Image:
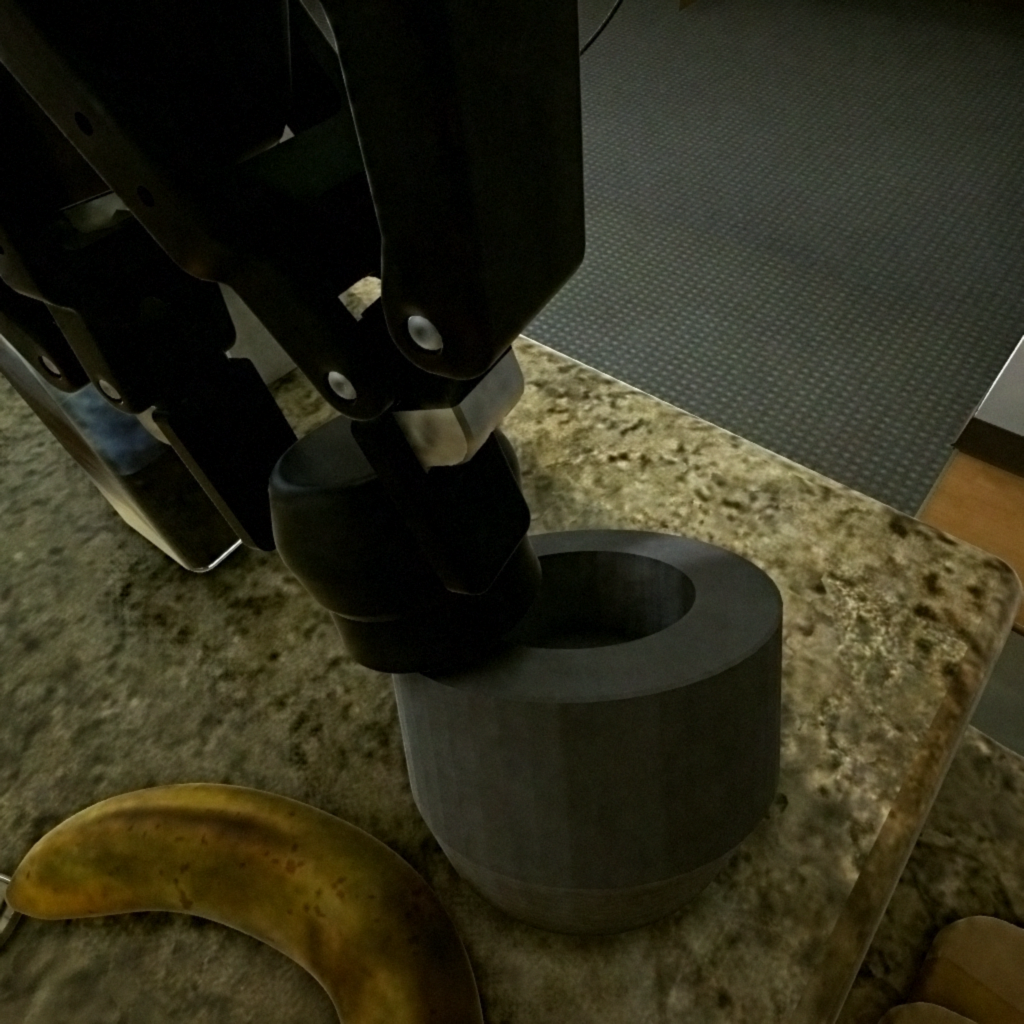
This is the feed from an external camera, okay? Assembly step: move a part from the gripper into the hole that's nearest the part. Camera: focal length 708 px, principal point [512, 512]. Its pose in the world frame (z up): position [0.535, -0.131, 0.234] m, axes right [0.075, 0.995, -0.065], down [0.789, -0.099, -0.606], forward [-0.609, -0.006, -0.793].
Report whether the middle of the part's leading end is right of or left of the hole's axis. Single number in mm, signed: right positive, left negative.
-32.2
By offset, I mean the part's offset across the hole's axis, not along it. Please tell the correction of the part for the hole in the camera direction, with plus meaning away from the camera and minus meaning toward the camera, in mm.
+11.6 mm
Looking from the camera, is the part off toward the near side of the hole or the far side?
Near side
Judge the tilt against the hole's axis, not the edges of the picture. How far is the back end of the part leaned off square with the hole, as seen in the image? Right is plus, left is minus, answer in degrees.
-11°
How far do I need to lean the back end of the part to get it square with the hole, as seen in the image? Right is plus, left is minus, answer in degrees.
11°
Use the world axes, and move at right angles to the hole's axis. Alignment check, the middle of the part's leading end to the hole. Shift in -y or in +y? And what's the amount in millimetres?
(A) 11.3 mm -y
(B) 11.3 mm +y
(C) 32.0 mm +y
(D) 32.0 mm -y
C
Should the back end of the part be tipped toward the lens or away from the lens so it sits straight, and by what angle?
Away from the lens, 13°
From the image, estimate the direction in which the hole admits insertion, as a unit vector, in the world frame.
[0.57, 0.00, -0.82]
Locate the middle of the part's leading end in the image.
[441, 597]
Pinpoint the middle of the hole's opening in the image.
[577, 592]
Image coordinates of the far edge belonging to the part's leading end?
[439, 543]
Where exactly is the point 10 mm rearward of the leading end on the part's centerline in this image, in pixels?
[426, 563]
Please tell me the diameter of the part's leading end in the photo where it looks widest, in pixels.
211 px
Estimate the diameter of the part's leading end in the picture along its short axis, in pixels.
118 px
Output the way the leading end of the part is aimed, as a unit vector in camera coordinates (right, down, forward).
[0.28, 0.82, 0.49]
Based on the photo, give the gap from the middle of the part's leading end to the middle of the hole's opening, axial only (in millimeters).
7.6 mm
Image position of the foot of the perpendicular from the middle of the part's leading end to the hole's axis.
[575, 564]
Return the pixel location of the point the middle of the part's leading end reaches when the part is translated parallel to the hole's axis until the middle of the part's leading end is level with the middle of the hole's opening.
[445, 627]
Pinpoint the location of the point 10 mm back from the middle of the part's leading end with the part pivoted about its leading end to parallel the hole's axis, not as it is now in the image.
[435, 556]
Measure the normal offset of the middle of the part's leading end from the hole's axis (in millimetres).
34.3 mm
